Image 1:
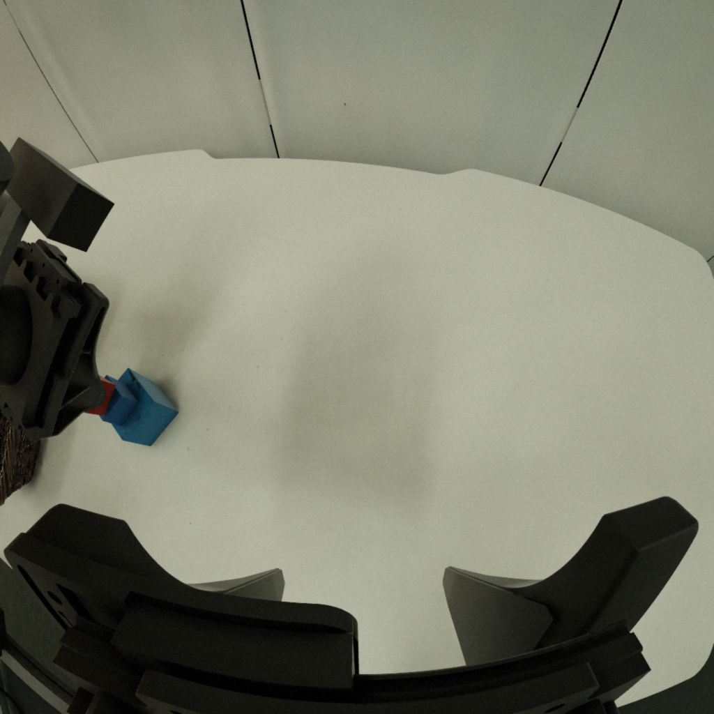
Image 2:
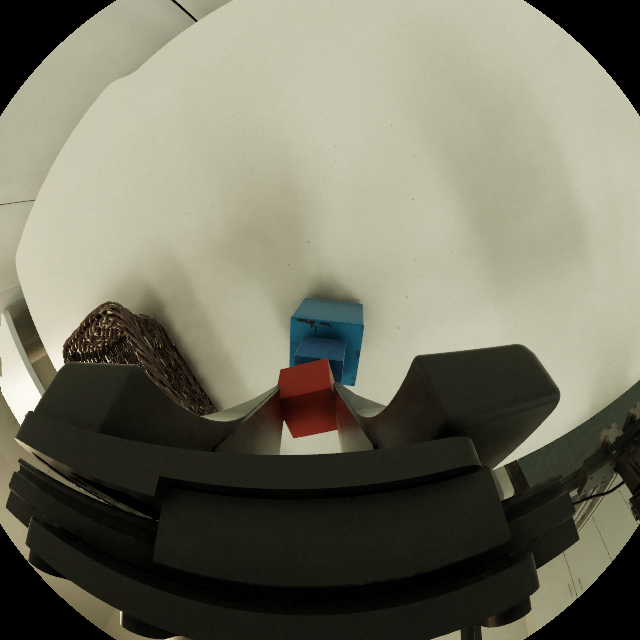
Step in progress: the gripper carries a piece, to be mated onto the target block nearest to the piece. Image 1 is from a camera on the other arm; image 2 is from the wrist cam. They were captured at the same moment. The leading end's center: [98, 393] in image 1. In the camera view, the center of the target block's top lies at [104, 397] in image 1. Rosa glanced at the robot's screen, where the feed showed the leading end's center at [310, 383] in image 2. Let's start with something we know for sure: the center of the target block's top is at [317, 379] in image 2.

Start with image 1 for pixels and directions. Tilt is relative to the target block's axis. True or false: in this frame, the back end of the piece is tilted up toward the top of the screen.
False

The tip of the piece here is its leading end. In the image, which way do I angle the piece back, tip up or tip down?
Tip down
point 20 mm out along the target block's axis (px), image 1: [89, 391]

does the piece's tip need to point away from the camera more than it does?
no

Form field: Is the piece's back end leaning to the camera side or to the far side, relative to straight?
The back end leans 9° to the camera side.

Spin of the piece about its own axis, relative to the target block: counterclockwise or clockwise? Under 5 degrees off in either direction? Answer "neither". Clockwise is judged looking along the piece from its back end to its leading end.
counterclockwise

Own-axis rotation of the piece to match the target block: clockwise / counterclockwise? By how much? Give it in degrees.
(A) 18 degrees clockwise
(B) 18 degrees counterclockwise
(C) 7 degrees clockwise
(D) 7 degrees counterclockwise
A
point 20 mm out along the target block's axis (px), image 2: [311, 399]

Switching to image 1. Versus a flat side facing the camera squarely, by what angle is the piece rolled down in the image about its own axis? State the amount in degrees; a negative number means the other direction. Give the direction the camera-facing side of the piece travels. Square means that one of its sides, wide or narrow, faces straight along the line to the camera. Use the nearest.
+14
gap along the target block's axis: 5.0 mm
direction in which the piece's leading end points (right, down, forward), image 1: [-0.11, 0.23, 0.97]

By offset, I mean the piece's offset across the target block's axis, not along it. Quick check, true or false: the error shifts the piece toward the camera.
False

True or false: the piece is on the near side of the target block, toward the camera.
False
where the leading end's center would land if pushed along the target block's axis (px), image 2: [311, 378]

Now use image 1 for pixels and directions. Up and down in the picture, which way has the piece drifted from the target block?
Up
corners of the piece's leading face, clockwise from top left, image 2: [279, 369], [327, 357], [339, 396], [295, 406]
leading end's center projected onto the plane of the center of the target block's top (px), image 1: [102, 395]
